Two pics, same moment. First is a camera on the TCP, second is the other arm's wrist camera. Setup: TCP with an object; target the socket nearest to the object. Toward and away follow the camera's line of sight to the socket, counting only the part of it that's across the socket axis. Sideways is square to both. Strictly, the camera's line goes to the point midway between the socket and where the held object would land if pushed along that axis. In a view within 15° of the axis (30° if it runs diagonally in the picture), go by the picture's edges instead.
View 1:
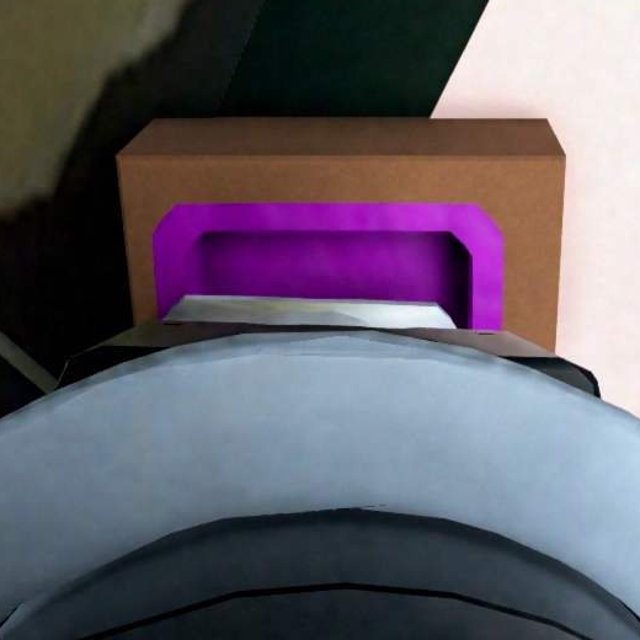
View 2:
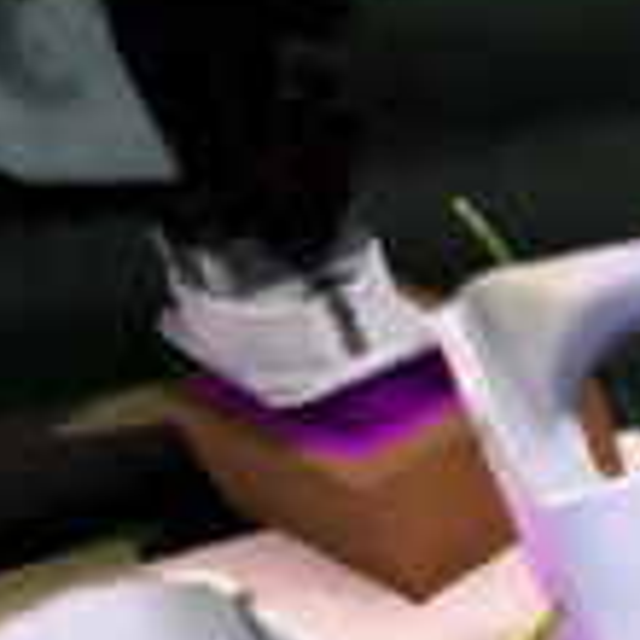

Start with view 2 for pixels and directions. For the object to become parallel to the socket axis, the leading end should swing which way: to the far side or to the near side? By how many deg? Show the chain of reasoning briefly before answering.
If it were straight, the object would be seen about 69° from end-on
It's seen about 66° from end-on
Its back end leans 69 - 66 = 3° to the near side, so its leading end points to the far side
Final answer: near side, 3°
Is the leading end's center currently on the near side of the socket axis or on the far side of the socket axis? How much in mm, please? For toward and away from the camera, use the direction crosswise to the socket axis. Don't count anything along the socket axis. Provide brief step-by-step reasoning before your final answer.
View 2: leading end at (308, 337), socket at (365, 372)
View 1: leading end at (308, 418), socket at (331, 354)
Let g be the gap along the axis, d the offset away from view 2's camera, and s the offset to the right in view 2
s ≈ -8.7 mm
In view 2 it looks 9.0 mm out along the axis: 0.92 g + 0.38 d = 9.0
In view 1 it looks -2.0 mm across the axis (right is positive): -0.97 d + 0.26 s = -2.0
Solving: g = 9.9 mm, d = -0.3 mm
Final answer: near side, 0.3 mm
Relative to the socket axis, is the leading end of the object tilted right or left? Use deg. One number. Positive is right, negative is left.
-3
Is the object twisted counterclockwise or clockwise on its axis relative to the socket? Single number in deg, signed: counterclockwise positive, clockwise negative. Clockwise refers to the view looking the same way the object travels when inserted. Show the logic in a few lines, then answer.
Across its leading end, its midline runs from (217, 375) to (393, 303)
Matched to the socket, that would run from (221, 377) to (389, 301)
So it's rolled about 4° clockwise
Final answer: -4
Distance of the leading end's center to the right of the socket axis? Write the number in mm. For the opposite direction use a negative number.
-8.7
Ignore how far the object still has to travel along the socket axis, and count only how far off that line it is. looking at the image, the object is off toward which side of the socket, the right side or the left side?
the left side
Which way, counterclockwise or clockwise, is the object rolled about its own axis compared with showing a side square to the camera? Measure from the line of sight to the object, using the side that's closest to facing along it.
counterclockwise
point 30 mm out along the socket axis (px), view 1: (316, 435)
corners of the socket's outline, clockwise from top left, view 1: (179, 230), (474, 230), (469, 468), (200, 467)
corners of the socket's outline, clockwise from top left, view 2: (217, 382), (377, 306), (510, 361), (352, 447)
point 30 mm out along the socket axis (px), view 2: (300, 230)
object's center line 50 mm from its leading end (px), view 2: (189, 69)
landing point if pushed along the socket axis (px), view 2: (330, 381)
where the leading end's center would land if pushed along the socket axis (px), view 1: (313, 392)
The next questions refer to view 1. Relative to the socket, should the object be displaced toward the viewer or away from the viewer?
Toward the viewer
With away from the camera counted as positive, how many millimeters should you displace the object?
-8.5 mm
